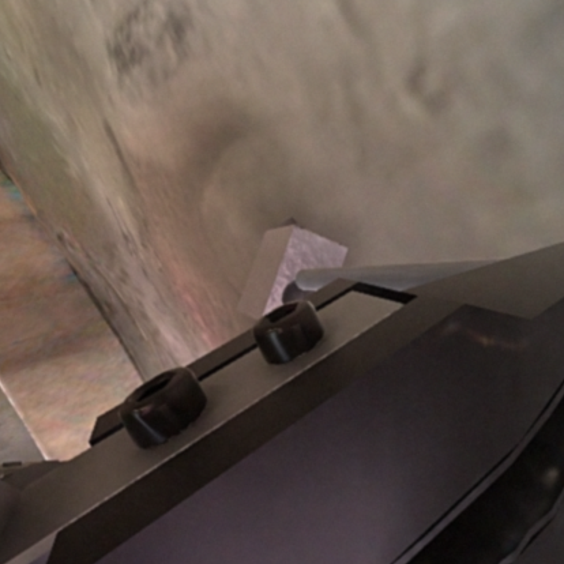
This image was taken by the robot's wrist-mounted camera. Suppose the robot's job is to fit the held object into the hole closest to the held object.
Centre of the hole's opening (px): (299, 298)
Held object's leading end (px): (302, 279)
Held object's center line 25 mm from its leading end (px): (351, 278)
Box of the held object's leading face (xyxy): [293, 269, 311, 289]
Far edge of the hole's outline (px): (315, 300)
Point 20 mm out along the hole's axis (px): (324, 303)
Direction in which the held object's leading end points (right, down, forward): [-0.54, 0.09, 0.84]
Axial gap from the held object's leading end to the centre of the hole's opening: 15.1 mm
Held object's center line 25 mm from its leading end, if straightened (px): (341, 283)
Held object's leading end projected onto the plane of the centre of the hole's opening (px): (285, 277)
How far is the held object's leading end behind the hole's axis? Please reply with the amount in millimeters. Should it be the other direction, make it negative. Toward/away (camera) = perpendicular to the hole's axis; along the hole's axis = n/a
-5.9
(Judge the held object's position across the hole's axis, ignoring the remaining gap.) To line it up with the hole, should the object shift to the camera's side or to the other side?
the other side
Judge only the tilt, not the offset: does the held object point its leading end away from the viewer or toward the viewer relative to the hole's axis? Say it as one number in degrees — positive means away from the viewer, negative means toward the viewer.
-6
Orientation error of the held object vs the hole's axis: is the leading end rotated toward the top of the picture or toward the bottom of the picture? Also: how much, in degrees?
4° down
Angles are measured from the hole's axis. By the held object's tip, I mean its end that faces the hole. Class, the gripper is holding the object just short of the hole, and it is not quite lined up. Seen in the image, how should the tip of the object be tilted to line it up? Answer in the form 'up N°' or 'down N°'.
up 4°
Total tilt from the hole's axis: 7°
